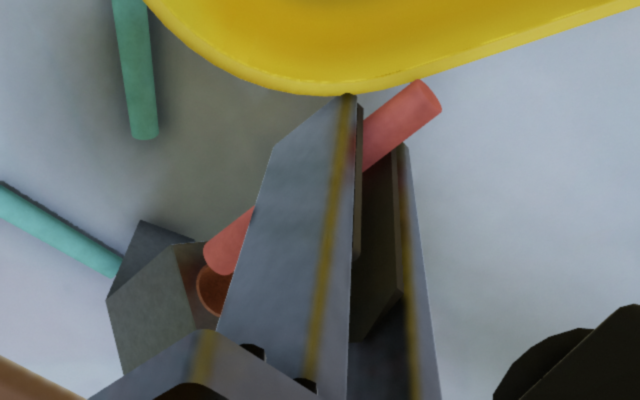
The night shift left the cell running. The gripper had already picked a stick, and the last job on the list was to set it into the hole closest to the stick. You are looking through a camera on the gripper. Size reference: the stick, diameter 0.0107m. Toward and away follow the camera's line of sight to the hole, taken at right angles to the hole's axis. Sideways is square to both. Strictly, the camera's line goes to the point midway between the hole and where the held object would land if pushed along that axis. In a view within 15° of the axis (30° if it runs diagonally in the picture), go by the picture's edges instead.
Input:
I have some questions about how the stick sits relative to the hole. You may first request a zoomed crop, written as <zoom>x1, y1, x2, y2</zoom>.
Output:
<zoom>110, 180, 300, 370</zoom>
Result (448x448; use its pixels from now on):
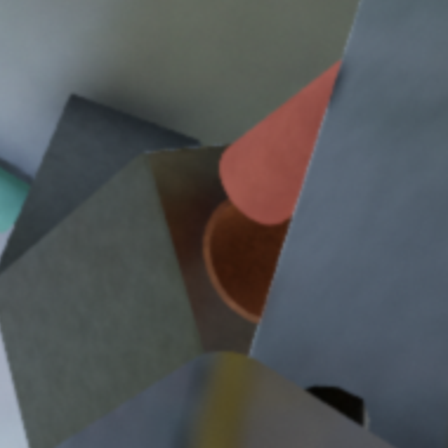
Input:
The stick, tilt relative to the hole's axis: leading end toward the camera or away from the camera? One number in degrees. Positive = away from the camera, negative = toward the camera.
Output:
-14
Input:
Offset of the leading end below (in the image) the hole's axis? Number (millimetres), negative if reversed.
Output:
-7.8
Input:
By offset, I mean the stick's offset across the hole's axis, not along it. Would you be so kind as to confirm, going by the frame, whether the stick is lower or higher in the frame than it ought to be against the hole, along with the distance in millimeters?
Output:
Higher, 7.8 mm
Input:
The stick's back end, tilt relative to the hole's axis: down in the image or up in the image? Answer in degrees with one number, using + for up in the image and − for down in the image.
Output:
1
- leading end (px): x=254, y=185
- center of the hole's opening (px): x=267, y=257
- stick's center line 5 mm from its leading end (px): x=282, y=164
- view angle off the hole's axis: 37°
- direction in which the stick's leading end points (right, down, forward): [-0.72, 0.54, 0.44]
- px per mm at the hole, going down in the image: 8.4
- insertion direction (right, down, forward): [-0.62, 0.45, 0.64]
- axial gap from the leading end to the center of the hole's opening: 5.7 mm
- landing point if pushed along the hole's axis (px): x=229, y=203
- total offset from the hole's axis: 7.8 mm
